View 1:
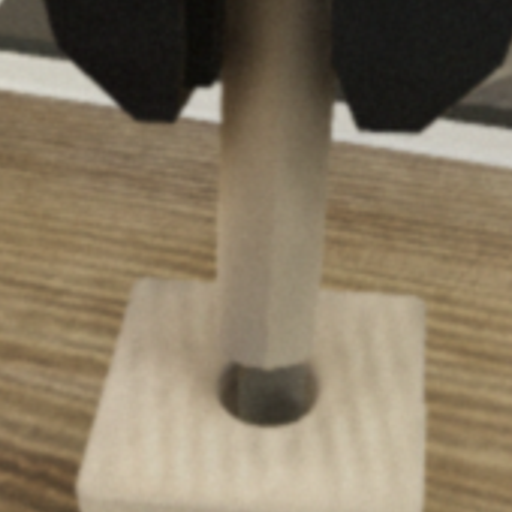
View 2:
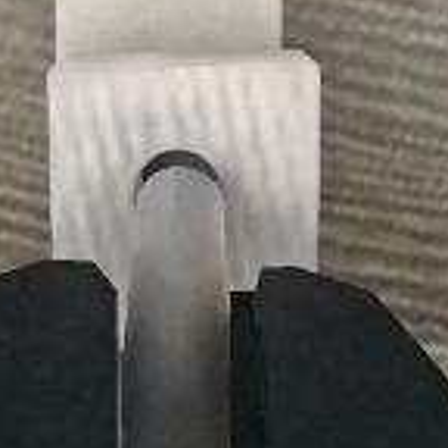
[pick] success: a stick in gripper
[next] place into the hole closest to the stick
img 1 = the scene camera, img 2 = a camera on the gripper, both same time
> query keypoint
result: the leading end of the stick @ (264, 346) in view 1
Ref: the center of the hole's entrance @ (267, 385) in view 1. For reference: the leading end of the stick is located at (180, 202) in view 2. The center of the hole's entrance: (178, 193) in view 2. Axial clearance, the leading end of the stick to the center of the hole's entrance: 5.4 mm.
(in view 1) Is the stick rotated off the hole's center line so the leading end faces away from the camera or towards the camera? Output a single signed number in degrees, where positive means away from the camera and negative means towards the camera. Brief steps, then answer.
Leading end at (264, 346)
20 mm back along its center line: (275, 133)
If it were straight, that would be at (267, 169)
The difference has a component of 45.7 px away from the camera
At about 7.37 px/mm, that's 45.7 / 7.37 = 6.2 mm
Its back end leans asin(6.2 / 20) = 18° that way, so its leading end points towards the camera
Answer: -18
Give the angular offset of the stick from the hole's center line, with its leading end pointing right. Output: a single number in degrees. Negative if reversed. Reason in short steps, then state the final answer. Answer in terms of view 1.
Leading end at (264, 346)
20 mm back along its center line: (275, 133)
If it were straight, that would be at (267, 169)
The difference has a component of 7.5 px right
At about 12.43 px/mm, that's 7.5 / 12.43 = 0.6 mm
Its back end leans asin(0.6 / 20) = 2° that way, so its leading end points left
Answer: -2
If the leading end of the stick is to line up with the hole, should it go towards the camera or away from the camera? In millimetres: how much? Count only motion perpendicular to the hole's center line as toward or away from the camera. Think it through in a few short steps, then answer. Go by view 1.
View 1: leading end at (264, 346), hole at (267, 385)
View 2: leading end at (180, 202), hole at (178, 193)
Let g be the gap along the axis, d the offset away from view 1's camera, and s the offset to the right in view 1
s ≈ -0.3 mm
In view 1 it looks 3.5 mm out along the axis: 0.68 g + 0.74 d = 3.5
In view 2 it looks 1.0 mm out along the axis: 0.22 g + 0.96 d + 0.2 s = 1.0
Solving: g = 5.3 mm, d = -0.1 mm
Answer: 0.1 mm away
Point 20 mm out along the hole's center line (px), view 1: (270, 221)
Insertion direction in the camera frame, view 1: [0.08, 0.67, 0.74]
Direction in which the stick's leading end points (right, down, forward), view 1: [0.02, 0.87, 0.50]
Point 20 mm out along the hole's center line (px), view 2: (173, 240)
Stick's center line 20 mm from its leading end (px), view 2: (177, 317)
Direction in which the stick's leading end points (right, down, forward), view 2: [-0.01, -0.31, 0.95]
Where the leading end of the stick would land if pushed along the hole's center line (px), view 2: (181, 191)
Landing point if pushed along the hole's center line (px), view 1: (264, 386)
